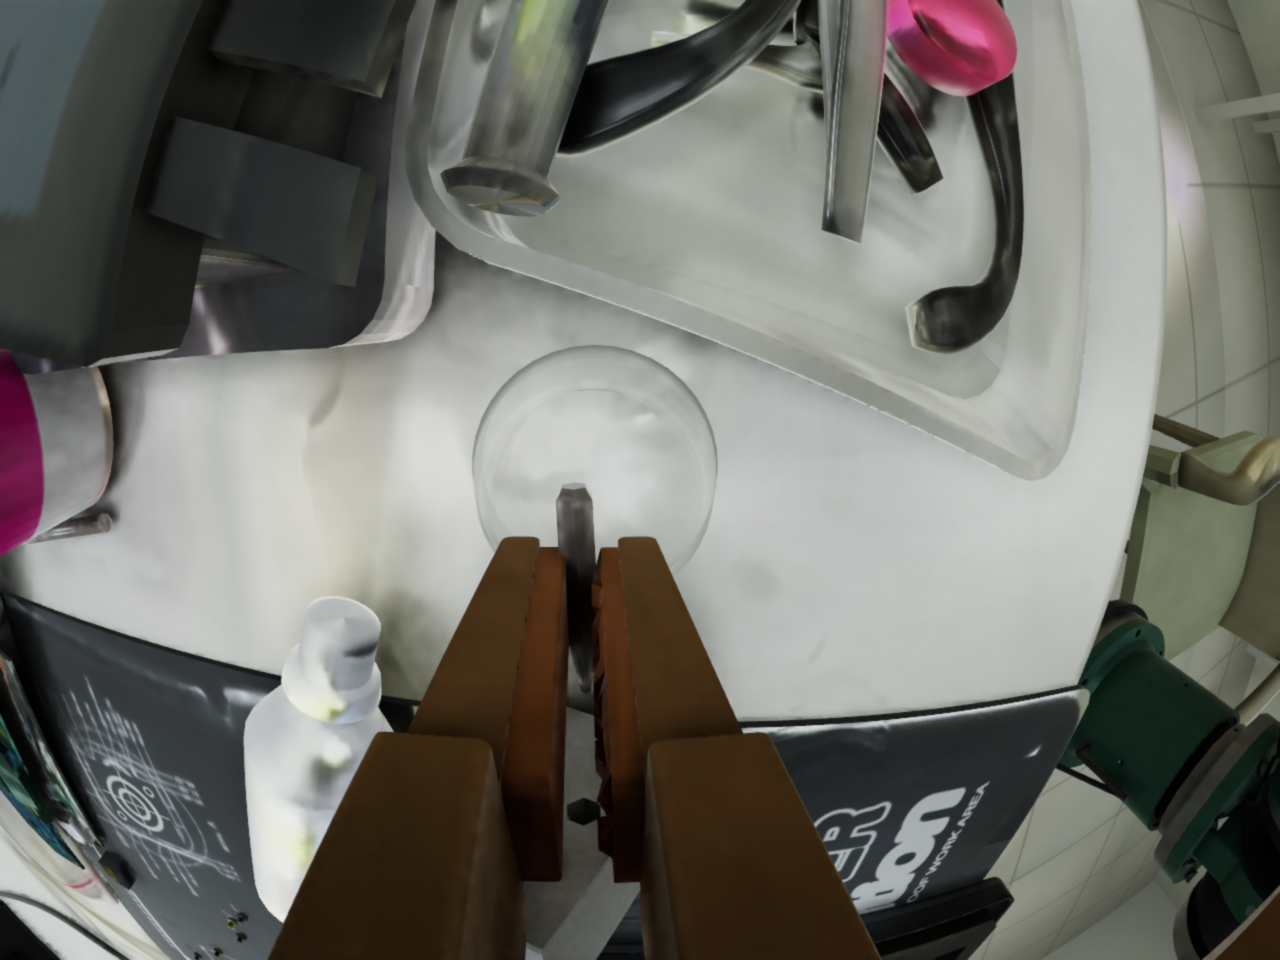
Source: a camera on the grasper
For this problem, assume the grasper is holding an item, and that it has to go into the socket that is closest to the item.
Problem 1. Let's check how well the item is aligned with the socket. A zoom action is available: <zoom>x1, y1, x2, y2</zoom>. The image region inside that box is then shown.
<zoom>390, 470, 850, 930</zoom>
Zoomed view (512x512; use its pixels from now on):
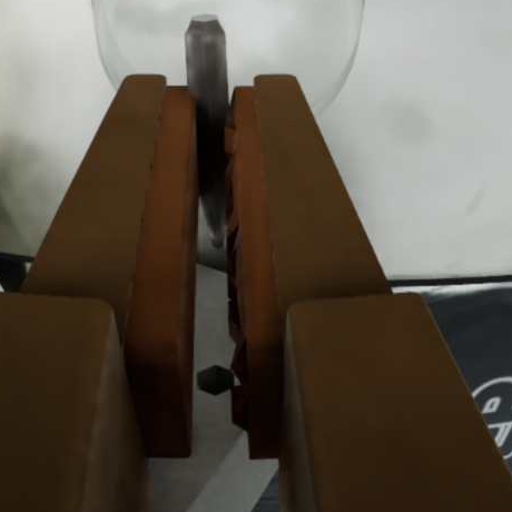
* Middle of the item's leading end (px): (218, 244)
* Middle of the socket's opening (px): (215, 379)
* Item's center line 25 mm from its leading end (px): (205, 30)
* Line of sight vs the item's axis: 54°
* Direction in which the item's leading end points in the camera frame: [0.01, 0.96, 0.26]
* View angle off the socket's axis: 41°
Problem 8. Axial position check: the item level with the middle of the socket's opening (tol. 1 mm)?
No
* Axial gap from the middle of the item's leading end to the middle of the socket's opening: 23 mm
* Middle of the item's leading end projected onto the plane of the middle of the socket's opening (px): (227, 379)
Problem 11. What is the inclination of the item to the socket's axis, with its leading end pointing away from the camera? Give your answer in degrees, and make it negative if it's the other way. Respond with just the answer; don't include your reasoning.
0
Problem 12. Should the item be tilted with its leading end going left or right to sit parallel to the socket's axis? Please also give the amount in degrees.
Left, 1°
